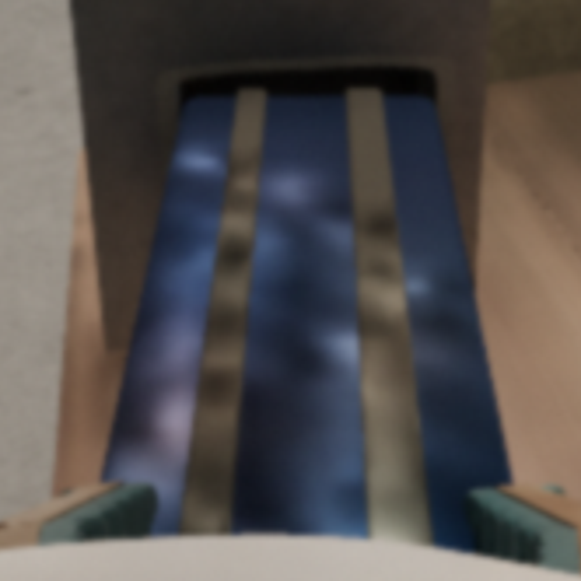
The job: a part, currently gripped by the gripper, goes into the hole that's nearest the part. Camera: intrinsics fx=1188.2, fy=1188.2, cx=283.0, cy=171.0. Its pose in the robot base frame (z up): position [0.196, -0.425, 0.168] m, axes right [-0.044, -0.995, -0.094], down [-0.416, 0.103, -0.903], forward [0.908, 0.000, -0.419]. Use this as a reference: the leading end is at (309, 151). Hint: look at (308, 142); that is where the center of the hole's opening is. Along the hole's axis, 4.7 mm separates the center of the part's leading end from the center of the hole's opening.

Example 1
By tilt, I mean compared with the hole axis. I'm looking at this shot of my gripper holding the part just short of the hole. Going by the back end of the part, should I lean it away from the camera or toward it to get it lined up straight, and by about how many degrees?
Toward the camera, 3°
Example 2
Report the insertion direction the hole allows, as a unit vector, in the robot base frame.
[1.00, 0.02, 0.00]
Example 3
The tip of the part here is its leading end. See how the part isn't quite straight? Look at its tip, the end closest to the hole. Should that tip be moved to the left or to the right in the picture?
Left
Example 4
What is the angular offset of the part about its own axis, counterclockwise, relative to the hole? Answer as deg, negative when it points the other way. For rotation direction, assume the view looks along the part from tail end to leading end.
0
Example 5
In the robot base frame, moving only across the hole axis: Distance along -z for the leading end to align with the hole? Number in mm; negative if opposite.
-0.2
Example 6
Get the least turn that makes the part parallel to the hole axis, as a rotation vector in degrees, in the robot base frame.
[0, 4, 6]
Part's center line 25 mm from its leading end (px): (309, 207)
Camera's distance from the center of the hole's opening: 27.6 cm
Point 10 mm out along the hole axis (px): (311, 160)
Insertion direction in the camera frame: [-0.07, -0.41, 0.91]
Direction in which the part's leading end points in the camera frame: [0.02, -0.48, 0.88]
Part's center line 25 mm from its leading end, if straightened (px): (319, 199)
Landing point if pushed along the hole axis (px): (307, 143)
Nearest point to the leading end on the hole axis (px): (309, 151)
